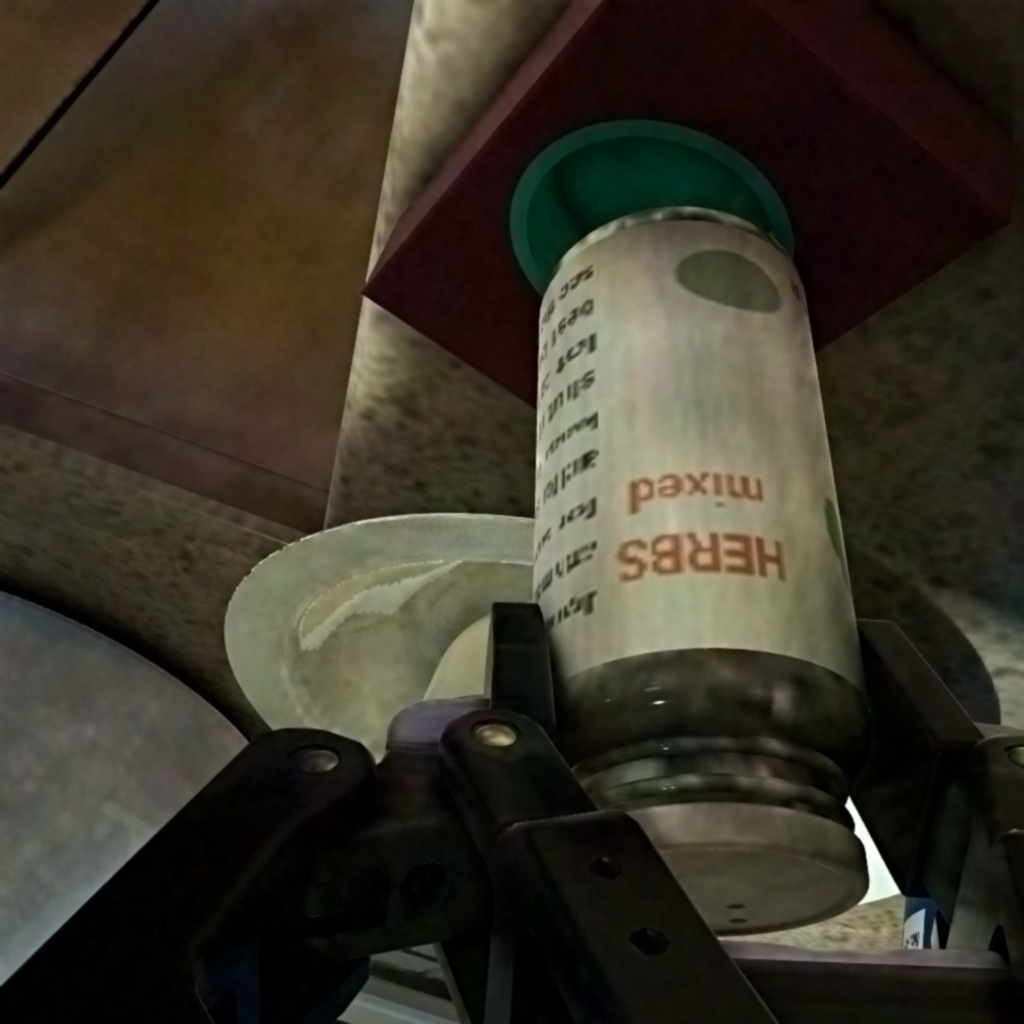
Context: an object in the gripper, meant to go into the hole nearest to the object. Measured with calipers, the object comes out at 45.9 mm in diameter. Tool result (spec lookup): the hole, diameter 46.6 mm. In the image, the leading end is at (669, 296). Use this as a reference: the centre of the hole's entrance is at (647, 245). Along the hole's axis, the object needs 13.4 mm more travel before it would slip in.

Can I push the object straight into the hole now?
No. Swing the object's tail end 14° left, pivoting on its leading end. Move the object 0.006 m left and 0.002 m away from the camera. Then push it straight in.

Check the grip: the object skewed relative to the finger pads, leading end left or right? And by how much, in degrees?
0°

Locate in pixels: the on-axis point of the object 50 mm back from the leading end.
(684, 531)

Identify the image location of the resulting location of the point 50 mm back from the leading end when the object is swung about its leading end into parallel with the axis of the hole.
(609, 514)
